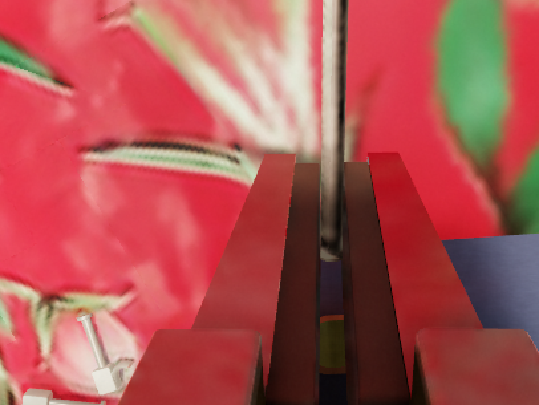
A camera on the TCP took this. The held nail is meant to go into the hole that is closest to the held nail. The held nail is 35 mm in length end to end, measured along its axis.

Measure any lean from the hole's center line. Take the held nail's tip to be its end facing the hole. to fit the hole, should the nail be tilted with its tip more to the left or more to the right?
right
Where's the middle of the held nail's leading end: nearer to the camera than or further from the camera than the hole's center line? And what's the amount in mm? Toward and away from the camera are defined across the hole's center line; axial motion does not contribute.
8 mm further
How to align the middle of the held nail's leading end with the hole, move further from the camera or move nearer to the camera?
nearer
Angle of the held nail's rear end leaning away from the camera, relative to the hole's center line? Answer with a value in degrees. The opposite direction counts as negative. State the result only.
-6.5
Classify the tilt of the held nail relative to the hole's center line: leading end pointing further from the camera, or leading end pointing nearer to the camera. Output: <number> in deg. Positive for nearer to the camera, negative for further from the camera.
-6.5
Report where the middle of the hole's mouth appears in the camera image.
(339, 342)
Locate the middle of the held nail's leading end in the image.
(331, 252)
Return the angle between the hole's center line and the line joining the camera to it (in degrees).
56.8
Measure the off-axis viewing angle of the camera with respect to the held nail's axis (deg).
57.9
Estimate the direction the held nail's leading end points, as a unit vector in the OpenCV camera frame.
[0.02, 0.84, 0.54]
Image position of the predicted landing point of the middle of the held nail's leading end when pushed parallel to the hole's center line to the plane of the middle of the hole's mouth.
(335, 307)
